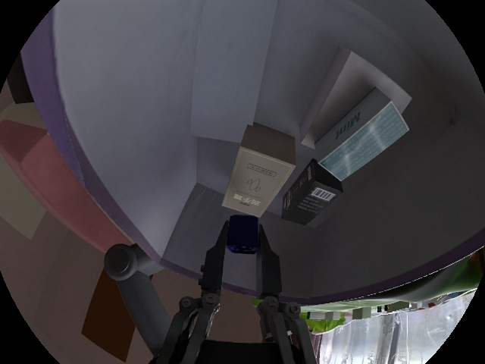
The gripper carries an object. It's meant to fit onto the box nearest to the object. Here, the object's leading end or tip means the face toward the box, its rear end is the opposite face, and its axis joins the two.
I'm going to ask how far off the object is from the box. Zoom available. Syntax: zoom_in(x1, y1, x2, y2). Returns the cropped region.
zoom_in(160, 110, 350, 300)
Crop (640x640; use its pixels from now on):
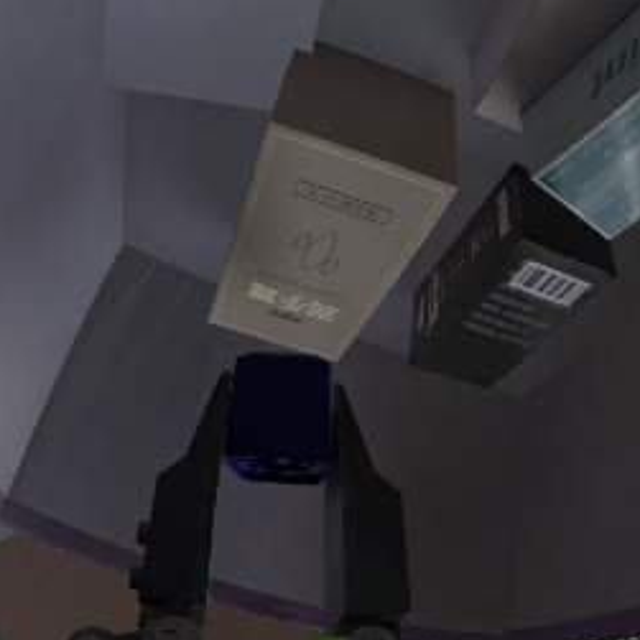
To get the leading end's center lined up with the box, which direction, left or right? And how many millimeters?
0 mm
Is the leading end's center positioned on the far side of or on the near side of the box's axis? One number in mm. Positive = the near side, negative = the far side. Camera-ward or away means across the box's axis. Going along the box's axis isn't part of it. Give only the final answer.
0
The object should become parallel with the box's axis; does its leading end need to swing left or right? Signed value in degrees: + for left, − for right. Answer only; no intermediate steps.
-8.1
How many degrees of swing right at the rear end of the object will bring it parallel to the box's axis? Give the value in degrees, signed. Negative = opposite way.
-8.1
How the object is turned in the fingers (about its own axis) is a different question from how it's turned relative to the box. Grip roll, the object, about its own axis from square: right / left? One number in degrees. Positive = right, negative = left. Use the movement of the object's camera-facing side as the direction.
-7.3
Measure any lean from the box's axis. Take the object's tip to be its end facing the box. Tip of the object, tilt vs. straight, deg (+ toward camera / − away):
11.5°
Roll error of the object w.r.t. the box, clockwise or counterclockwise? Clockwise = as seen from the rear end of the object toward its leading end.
counterclockwise
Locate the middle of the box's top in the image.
(310, 268)
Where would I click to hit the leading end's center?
(285, 379)
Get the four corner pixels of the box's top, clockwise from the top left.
(270, 122), (460, 191), (336, 363), (205, 322)
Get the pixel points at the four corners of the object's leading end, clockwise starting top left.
(231, 347), (335, 353), (326, 403), (248, 398)
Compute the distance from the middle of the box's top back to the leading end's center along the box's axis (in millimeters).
38 mm
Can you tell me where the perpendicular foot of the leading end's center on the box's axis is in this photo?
(286, 379)
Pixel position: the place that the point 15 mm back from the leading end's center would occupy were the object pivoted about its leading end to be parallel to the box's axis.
(273, 431)
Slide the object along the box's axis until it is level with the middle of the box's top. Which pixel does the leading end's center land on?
(309, 269)
